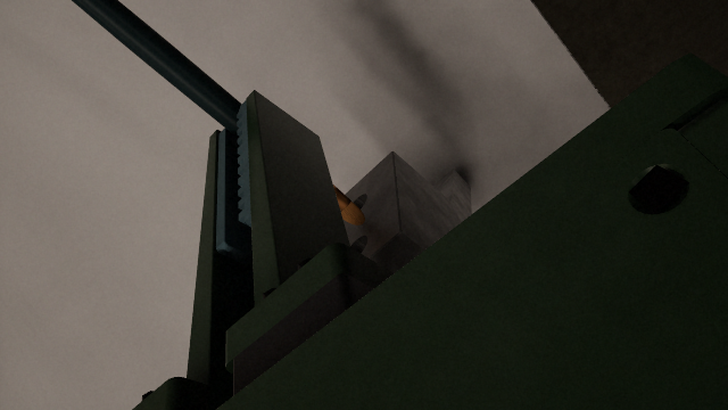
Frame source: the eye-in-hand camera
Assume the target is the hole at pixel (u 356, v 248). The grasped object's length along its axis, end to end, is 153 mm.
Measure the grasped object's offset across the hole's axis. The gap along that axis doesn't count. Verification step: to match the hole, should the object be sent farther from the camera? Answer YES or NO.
NO
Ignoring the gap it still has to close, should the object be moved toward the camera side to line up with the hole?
Yes
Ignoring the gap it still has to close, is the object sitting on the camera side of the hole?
No
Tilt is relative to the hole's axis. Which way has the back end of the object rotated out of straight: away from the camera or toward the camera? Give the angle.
Toward the camera, 2°
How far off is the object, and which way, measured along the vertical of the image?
7.2 mm toward the top
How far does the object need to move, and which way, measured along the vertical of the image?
7.2 mm toward the bottom
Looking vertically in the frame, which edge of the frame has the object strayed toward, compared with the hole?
The top edge
